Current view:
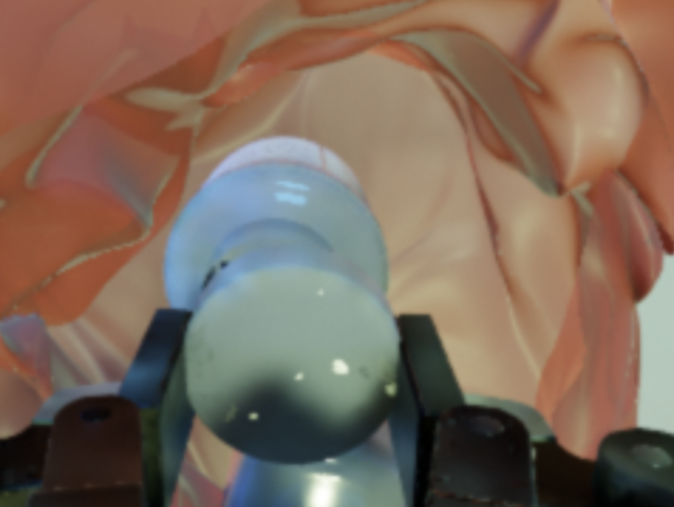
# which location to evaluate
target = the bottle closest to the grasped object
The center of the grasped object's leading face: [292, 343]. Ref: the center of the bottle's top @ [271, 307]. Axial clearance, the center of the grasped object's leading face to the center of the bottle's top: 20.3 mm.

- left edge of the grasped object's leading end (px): [188, 334]
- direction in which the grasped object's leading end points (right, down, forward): [0.07, -0.35, 0.93]
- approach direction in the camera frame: [0.07, -0.30, 0.95]
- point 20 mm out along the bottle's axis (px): [266, 341]
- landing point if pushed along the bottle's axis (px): [293, 309]
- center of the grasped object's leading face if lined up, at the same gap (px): [266, 342]
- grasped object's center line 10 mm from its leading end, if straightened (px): [291, 364]
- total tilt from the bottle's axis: 3 deg
